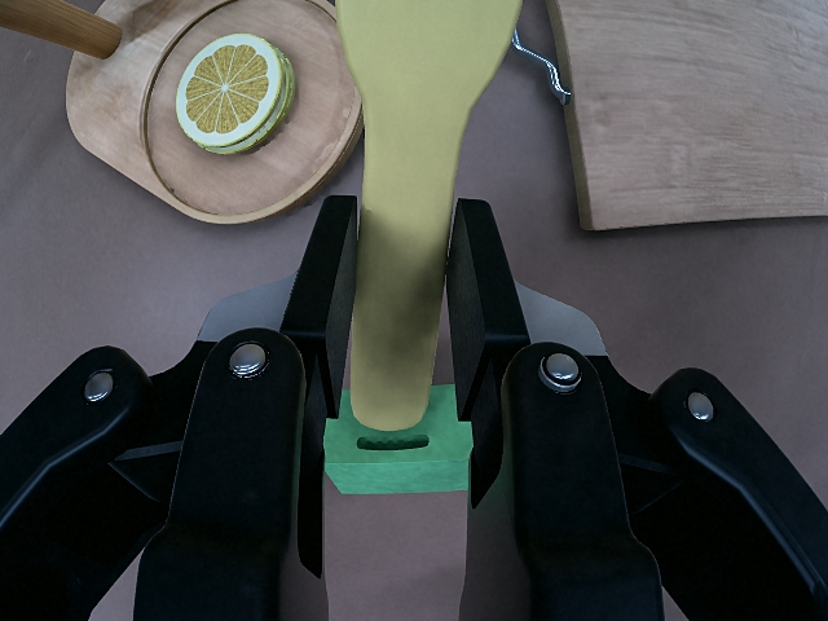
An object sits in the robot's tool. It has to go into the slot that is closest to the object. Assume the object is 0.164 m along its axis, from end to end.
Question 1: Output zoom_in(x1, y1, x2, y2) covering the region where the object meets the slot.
zoom_in(180, 220, 480, 520)
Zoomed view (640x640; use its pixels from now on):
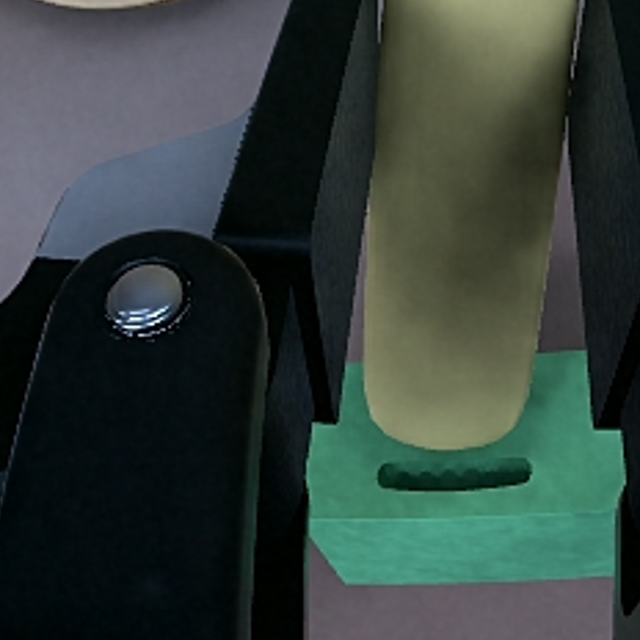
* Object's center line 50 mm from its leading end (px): [460, 243]
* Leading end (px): [441, 443]
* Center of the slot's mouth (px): [453, 475]
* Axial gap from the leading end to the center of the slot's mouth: 2.5 mm
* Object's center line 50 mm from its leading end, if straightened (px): [379, 238]
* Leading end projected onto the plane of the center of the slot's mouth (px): [444, 450]
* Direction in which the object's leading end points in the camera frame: [-0.10, 0.70, 0.71]
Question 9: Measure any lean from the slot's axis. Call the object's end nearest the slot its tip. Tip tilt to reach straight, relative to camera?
4° toward the camera.
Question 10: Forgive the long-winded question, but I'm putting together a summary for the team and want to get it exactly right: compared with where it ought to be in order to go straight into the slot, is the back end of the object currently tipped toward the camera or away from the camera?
Toward
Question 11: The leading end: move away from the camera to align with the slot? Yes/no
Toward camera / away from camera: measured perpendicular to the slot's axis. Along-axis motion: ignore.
No
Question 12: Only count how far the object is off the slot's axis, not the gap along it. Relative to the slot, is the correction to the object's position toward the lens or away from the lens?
Toward the lens
